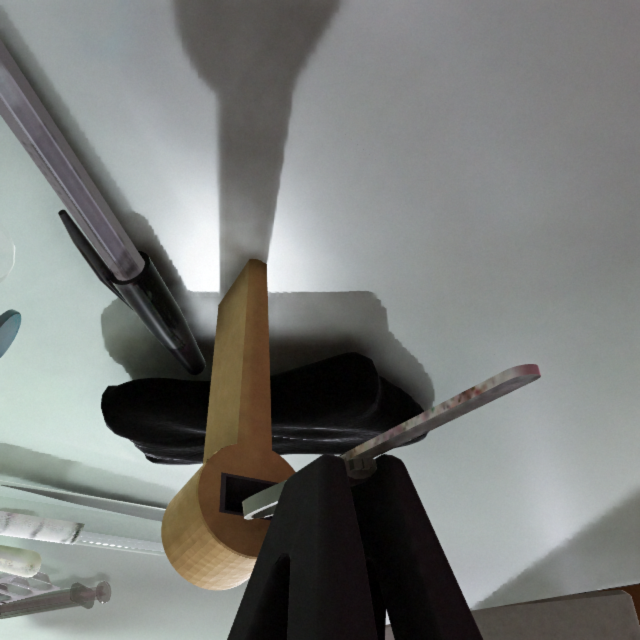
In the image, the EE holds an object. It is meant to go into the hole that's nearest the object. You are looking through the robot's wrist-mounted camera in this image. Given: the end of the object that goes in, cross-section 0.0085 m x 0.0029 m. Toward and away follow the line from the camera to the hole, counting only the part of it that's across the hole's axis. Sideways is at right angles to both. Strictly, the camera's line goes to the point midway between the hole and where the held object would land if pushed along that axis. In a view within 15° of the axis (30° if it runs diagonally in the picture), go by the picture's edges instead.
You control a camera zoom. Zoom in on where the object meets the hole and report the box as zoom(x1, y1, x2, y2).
zoom(190, 460, 330, 600)
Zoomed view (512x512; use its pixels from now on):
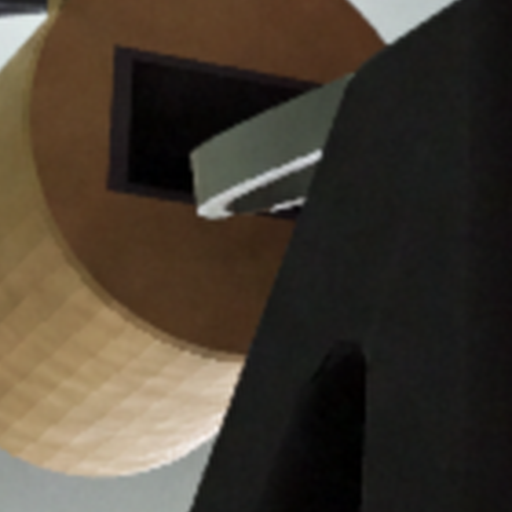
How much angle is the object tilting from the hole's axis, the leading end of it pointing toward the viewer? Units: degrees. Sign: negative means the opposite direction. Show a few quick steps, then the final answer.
If it were straight, the object would be seen about 32° from end-on
It's seen about 24° from end-on
Its tail end leans 32 - 24 = 8° toward the viewer, so its leading end points away from the viewer
So: -8
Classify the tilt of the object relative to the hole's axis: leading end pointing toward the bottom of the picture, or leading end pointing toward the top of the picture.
up
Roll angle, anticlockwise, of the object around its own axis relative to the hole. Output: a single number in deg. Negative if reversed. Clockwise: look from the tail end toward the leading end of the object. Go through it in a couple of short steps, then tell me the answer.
Across its leading end, its midline runs from (228,161) to (235,215)
Matched to the hole, that would run from (234,162) to (229,215)
So it's rolled about 13° anticlockwise
So: 13
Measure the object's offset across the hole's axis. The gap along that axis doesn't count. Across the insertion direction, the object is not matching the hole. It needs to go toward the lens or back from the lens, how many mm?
Back from the lens, 5.9 mm.
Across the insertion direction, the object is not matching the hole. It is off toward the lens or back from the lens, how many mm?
Toward the lens, 5.9 mm.
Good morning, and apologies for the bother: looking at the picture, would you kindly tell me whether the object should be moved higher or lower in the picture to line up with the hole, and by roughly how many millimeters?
Higher, by 2.0 mm
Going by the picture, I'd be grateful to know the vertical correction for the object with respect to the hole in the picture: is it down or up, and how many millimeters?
Up, 2.0 mm
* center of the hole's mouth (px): (235,138)
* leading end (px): (231,188)
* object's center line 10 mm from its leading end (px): (304,153)
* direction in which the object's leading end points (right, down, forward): [-0.45, 0.39, 0.80]
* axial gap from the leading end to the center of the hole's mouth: 5.8 mm
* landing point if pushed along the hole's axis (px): (190,225)
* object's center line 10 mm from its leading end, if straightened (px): (309,120)
